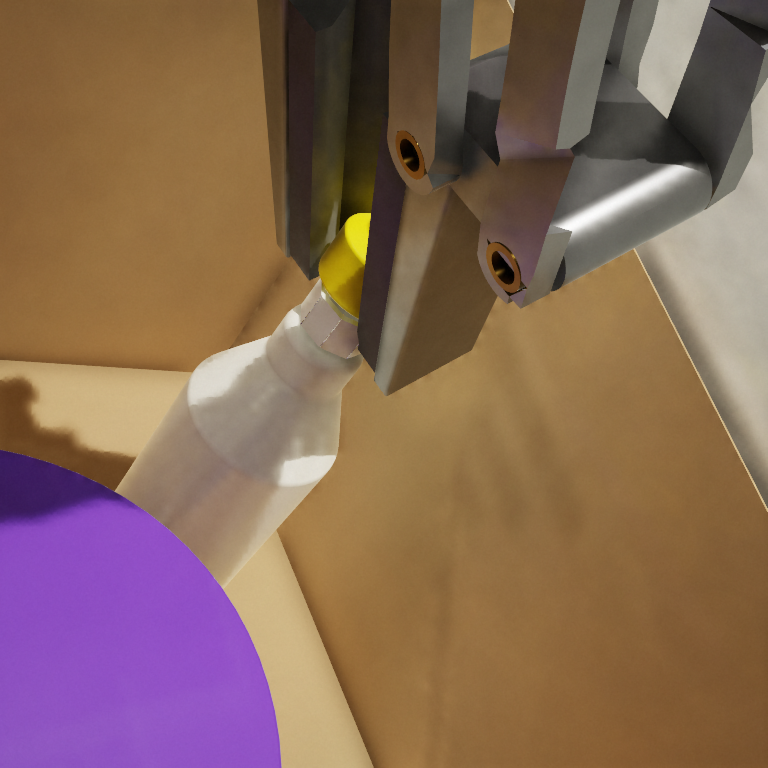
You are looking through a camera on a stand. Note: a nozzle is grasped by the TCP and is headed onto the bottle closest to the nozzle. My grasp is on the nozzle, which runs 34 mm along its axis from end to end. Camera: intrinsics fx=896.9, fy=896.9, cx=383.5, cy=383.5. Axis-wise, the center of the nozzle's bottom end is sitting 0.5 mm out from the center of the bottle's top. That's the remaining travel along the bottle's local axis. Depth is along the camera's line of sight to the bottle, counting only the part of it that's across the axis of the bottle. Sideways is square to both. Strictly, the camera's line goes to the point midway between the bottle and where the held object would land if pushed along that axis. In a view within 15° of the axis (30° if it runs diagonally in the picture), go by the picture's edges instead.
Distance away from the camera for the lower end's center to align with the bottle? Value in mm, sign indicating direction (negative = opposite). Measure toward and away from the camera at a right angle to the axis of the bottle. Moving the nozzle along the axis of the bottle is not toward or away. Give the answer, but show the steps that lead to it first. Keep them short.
Lower end at (361, 289), bottle at (354, 300)
Gap along the axis ≈ 0.5 mm
Pushed straight on, it lands at (360, 291)
Its miss has a component of 10.7 px farther from the camera
Scale that way ≈ 2.77 px/mm
Offset = 10.7 / 2.77 = 3.9 mm
=> -3.9

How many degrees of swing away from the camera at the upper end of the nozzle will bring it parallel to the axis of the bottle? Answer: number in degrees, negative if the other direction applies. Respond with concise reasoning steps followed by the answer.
Lower end at (361, 289)
10 mm back along its center line: (388, 253)
If it were straight, that would be at (389, 253)
The difference has a component of 0.1 px closer to the camera
At about 2.59 px/mm, that's 0.1 / 2.59 = 0.0 mm
Its upper end leans asin(0.0 / 10) = 0° that way
=> 0

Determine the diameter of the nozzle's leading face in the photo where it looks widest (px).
103

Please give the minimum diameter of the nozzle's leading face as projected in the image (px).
55

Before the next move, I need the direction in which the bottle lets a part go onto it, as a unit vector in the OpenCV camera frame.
[-0.53, 0.62, 0.58]

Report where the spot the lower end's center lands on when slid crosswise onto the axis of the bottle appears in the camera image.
(355, 298)
